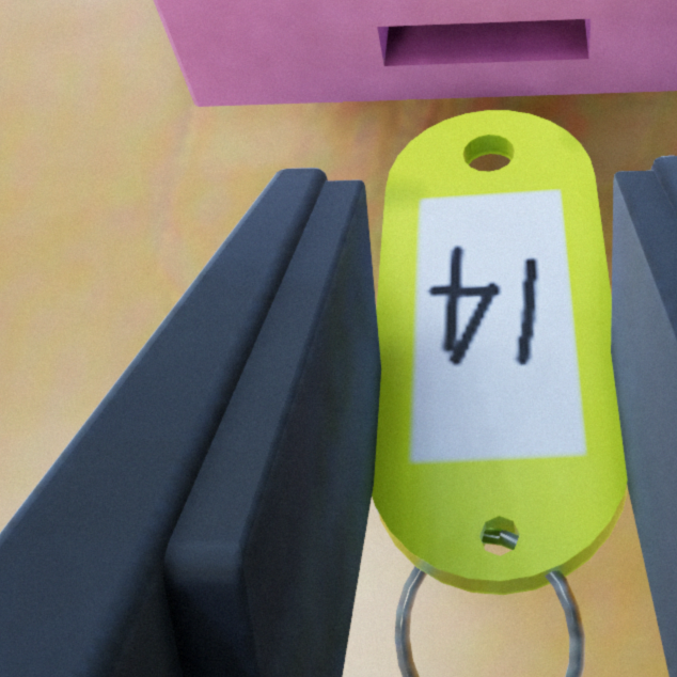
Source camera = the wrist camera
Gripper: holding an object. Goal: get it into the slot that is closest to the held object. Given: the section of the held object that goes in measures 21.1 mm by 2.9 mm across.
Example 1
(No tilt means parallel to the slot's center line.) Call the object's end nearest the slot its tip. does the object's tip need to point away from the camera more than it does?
no
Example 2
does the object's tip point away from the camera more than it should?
yes
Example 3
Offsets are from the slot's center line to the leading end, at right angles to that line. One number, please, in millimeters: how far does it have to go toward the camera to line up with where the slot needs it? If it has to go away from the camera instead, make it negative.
+1.9 mm
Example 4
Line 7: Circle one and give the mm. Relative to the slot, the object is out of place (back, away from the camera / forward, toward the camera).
Back, away from the camera, 1.9 mm
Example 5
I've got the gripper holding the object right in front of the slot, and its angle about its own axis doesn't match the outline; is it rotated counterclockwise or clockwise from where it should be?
It's rotated 2° counterclockwise from where it should be.
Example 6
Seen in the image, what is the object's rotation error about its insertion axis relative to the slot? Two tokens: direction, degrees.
anticlockwise 2
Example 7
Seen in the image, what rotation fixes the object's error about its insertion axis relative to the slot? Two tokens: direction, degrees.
clockwise 2
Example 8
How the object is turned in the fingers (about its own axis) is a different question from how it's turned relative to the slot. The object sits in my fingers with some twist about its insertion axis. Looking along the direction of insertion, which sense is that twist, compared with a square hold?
Counterclockwise
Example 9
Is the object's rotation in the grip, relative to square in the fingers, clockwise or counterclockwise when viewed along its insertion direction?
Counterclockwise
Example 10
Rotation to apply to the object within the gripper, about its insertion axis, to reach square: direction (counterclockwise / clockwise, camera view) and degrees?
clockwise, 3°
